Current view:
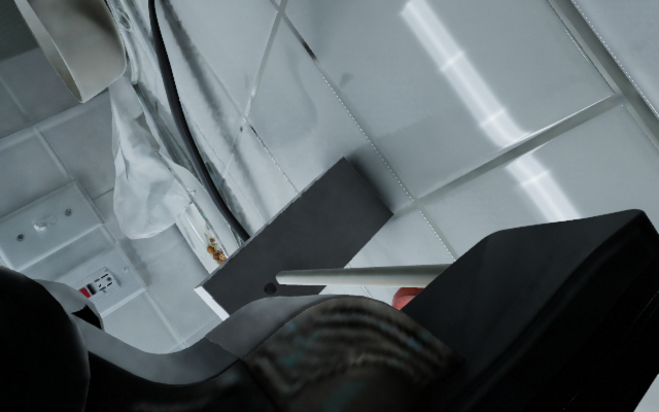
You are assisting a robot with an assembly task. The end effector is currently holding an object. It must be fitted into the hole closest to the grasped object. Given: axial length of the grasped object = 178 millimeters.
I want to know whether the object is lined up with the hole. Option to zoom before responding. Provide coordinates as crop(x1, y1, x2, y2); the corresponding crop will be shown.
crop(210, 240, 320, 350)
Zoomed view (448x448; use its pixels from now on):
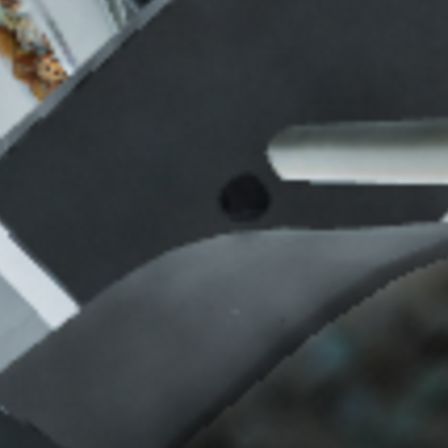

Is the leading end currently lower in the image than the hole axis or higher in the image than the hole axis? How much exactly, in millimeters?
Higher, 3.1 mm

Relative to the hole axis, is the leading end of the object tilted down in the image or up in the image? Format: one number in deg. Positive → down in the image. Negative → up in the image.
-3

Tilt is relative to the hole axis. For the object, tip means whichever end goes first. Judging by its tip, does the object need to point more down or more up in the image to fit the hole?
down

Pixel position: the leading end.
x=293, y=152

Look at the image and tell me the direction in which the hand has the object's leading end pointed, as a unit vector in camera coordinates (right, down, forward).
[-0.36, 0.14, 0.92]

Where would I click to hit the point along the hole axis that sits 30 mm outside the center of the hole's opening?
x=321, y=189

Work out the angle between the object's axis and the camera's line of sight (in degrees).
15 degrees

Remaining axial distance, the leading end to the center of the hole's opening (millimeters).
Can't tell exactly when looking along the axis: roughly 23 to 44 mm. A side view would help.

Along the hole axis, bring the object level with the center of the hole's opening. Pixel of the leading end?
x=215, y=169
